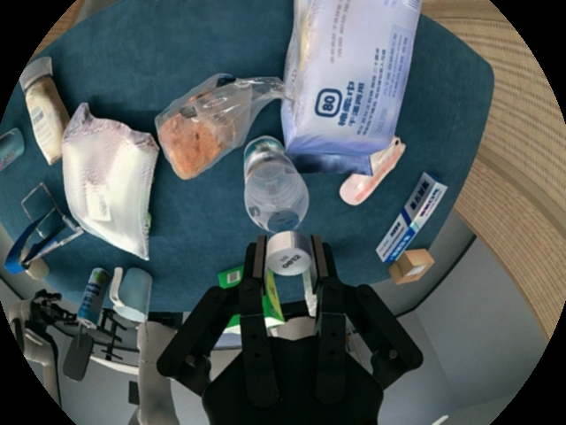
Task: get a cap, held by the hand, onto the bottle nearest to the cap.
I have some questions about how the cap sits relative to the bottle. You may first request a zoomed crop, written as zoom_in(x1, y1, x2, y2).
zoom_in(230, 200, 330, 300)
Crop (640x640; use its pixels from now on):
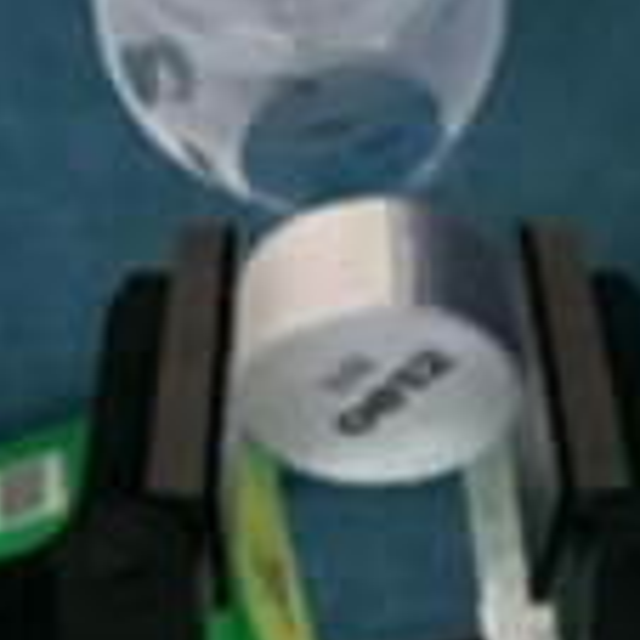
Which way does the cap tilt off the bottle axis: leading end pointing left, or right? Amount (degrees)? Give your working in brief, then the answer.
Leading end at (376, 292)
10 mm back along its center line: (379, 361)
If it were straight, that would be at (395, 361)
The difference has a component of 16.1 px left
At about 9.46 px/mm, that's 16.1 / 9.46 = 1.7 mm
Its back end leans asin(1.7 / 10) = 10° that way, so its leading end points right
Final answer: 10° right
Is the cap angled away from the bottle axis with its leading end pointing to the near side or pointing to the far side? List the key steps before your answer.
Leading end at (376, 292)
10 mm back along its center line: (379, 361)
If it were straight, that would be at (395, 361)
The difference has a component of 2.5 px to the near side
At about 5.74 px/mm, that's 2.5 / 5.74 = 0.4 mm
Its back end leans asin(0.4 / 10) = 2° that way, so its leading end points to the far side
Final answer: Far side
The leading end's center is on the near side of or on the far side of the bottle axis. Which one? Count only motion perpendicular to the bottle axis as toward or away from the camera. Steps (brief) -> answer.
Leading end at (376, 292), bottle at (366, 223)
Gap along the axis ≈ 7.5 mm
Pushed straight on, it lands at (363, 244)
Its miss has a component of 19.8 px to the far side
Scale that way ≈ 6.0 px/mm
Offset = 19.8 / 6.0 = 3.3 mm
Final answer: Far side
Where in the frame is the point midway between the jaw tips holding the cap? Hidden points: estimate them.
(376, 319)
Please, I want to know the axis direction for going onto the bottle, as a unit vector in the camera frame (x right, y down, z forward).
[-0.18, -0.61, 0.77]
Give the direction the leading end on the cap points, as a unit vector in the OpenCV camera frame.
[-0.01, -0.62, 0.79]
